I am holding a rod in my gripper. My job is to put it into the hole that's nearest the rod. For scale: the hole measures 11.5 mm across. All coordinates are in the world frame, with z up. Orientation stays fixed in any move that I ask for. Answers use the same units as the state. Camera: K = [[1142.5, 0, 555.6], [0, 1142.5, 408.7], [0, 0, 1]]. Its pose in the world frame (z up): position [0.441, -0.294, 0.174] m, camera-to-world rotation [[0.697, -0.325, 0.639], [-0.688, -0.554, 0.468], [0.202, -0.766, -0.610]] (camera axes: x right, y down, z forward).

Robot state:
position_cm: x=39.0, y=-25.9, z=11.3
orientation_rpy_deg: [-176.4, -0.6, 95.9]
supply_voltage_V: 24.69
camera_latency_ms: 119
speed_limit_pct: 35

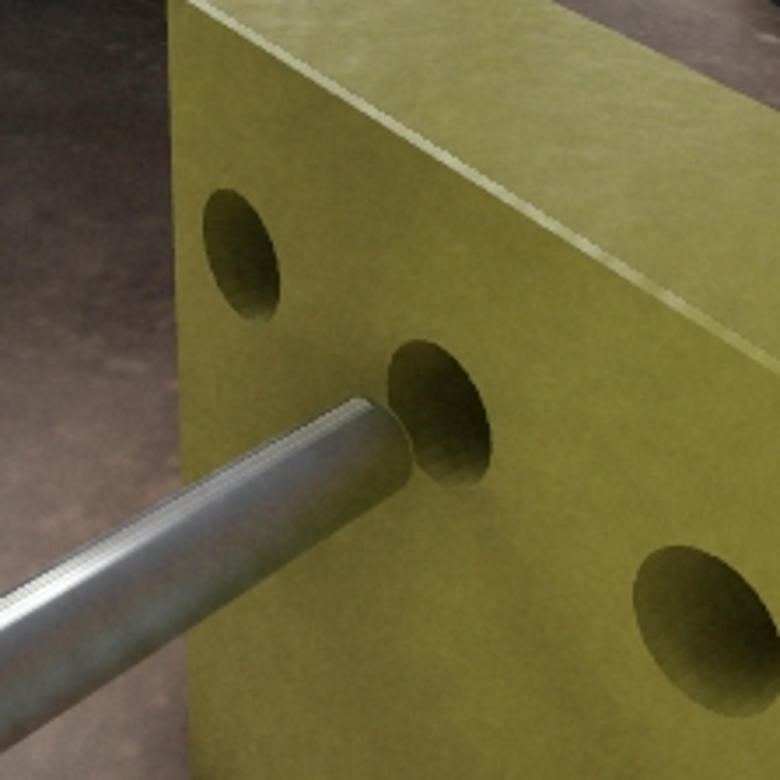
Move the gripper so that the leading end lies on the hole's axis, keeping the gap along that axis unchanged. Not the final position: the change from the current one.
x=0.0, y=0.0, z=0.0
